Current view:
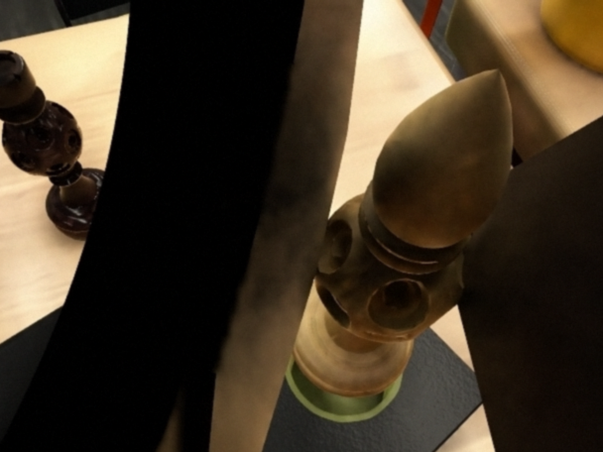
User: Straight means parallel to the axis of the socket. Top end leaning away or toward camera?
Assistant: toward
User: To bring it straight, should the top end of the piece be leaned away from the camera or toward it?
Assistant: Lean it 2 degrees away from the camera.
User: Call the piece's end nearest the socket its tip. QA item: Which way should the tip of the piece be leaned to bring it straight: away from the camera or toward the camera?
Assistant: The tip should be leaned 2° toward the camera.
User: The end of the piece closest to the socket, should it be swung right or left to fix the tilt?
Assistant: It should be swung right.
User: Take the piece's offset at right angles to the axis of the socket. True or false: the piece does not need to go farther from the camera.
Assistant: False
